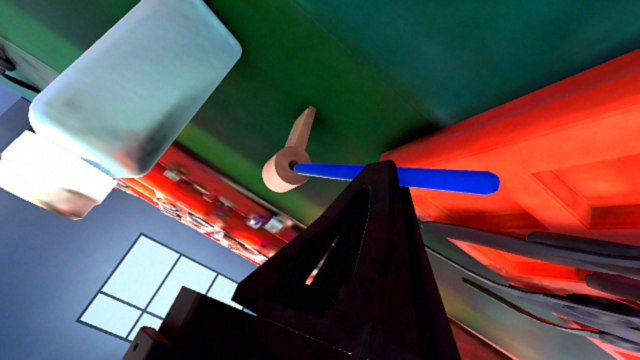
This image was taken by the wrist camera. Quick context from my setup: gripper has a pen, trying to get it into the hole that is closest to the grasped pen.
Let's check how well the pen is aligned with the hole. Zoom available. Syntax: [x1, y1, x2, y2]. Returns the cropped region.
[260, 120, 360, 220]
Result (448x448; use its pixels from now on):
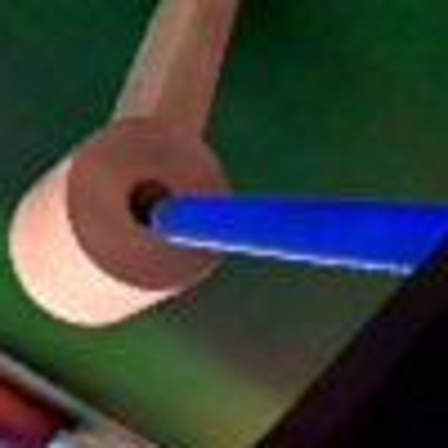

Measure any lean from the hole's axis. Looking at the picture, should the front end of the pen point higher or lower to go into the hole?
lower

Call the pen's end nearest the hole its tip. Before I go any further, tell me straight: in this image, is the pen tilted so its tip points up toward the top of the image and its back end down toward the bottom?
Yes

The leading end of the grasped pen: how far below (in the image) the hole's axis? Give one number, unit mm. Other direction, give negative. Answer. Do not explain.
3

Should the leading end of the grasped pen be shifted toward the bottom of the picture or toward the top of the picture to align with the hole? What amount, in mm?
up, 3 mm

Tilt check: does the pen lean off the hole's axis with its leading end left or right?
left

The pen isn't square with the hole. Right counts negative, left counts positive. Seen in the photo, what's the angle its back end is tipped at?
-12°

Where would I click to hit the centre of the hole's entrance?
(151, 203)

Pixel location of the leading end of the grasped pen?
(160, 216)

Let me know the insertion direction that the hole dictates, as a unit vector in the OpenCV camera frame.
[-0.42, 0.19, 0.89]

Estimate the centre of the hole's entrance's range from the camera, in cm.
19.8 cm

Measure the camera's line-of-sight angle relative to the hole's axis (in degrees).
24°

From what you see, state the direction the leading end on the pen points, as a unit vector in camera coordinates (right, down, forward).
[-0.58, -0.07, 0.81]

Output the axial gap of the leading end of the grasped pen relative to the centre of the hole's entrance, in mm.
3 mm

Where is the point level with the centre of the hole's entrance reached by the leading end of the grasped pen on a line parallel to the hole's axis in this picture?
(152, 221)
